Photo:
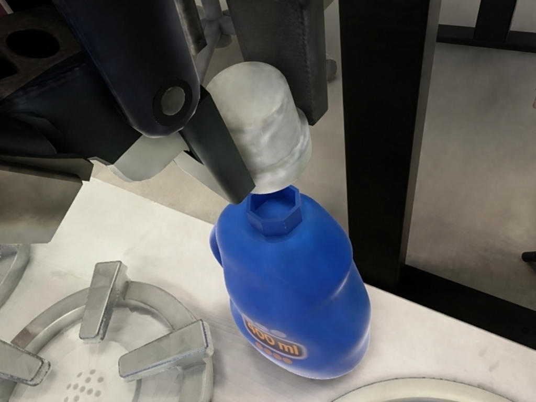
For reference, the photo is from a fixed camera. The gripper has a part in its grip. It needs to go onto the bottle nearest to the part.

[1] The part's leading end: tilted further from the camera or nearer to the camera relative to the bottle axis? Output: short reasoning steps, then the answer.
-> If it were straight, the part would be seen about 48° from end-on
It's seen about 34° from end-on
Its tail end leans 48 - 34 = 14° nearer to the camera, so its leading end points further from the camera
Answer: Further

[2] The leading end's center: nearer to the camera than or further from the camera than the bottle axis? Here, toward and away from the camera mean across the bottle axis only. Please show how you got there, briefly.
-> Leading end at (265, 152), bottle at (272, 200)
Gap along the axis ≈ 32.9 mm
Pushed straight on, it lands at (283, 227)
Its miss has a component of 28.4 px nearer to the camera
Scale that way ≈ 2.3 px/mm
Offset = 28.4 / 2.3 = 12.3 mm
Answer: Nearer

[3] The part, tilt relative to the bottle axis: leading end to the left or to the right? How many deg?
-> Right, 4°

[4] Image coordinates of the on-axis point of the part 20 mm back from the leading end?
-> (246, 104)

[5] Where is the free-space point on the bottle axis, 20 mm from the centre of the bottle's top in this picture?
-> (262, 158)

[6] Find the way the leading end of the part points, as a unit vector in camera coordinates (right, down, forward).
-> [0.19, 0.43, 0.88]

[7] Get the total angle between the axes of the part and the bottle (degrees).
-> 15°
